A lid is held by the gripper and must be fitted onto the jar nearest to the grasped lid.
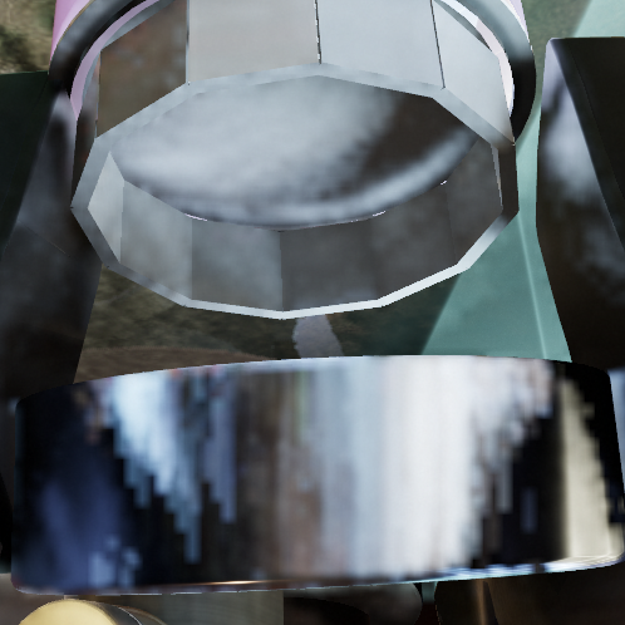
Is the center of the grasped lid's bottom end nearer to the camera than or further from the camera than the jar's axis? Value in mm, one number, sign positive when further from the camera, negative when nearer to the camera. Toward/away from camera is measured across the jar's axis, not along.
-0.4
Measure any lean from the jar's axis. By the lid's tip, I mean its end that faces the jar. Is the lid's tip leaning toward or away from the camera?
It's leaning toward the camera.
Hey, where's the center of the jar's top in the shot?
(297, 209)
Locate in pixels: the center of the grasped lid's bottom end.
(312, 396)
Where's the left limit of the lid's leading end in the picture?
(23, 411)
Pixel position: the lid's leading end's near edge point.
(310, 357)
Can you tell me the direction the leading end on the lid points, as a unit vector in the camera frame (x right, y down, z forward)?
[-0.05, -0.95, 0.31]
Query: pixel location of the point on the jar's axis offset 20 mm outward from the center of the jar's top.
(309, 436)
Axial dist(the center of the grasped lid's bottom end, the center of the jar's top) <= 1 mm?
no
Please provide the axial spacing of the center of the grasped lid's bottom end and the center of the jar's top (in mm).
17.1 mm
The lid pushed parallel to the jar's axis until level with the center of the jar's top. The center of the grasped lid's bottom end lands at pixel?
(302, 207)
